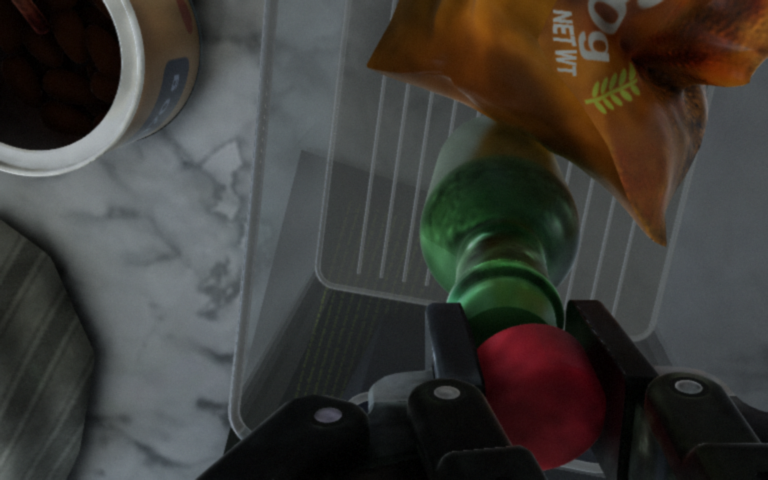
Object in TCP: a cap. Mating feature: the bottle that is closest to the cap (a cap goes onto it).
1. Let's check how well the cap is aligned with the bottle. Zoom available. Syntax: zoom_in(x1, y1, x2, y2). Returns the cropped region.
zoom_in(420, 220, 680, 480)
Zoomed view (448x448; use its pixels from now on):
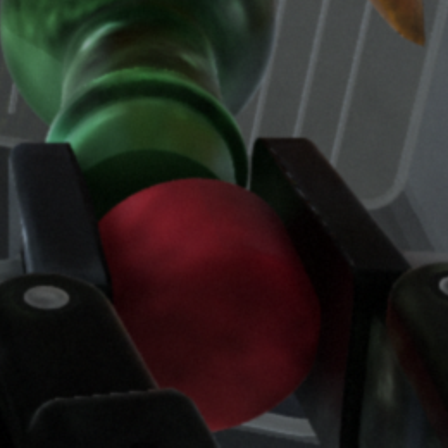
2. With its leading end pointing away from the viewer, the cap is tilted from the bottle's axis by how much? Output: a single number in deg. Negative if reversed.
-11
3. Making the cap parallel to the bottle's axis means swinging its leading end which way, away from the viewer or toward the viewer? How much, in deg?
11° away
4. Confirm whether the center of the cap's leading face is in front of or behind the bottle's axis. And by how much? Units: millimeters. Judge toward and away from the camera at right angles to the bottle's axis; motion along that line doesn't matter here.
2 mm behind
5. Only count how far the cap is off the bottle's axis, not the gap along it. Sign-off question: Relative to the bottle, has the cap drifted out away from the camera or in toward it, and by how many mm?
Out away from the camera, 2 mm
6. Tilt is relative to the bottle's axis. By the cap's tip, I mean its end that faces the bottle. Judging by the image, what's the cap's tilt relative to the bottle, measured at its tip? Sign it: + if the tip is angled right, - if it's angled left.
-9°
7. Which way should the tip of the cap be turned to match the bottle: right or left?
Right
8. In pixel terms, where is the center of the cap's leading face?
[182, 268]
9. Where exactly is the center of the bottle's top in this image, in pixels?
[148, 236]
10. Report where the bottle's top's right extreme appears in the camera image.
[243, 230]
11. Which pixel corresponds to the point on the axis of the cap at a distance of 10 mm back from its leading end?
[203, 325]
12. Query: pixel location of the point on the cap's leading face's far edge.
[186, 354]
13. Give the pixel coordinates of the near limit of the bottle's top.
[140, 149]
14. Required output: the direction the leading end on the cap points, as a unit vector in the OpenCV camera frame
[-0.06, -0.44, 0.89]
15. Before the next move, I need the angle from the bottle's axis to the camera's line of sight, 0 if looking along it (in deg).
25
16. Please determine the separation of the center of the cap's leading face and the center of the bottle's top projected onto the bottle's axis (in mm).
5
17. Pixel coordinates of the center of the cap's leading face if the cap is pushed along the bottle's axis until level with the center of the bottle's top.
[180, 250]
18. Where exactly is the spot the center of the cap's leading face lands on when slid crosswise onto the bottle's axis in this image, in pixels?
[149, 253]
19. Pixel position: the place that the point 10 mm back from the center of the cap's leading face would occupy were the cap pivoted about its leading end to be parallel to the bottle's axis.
[187, 311]
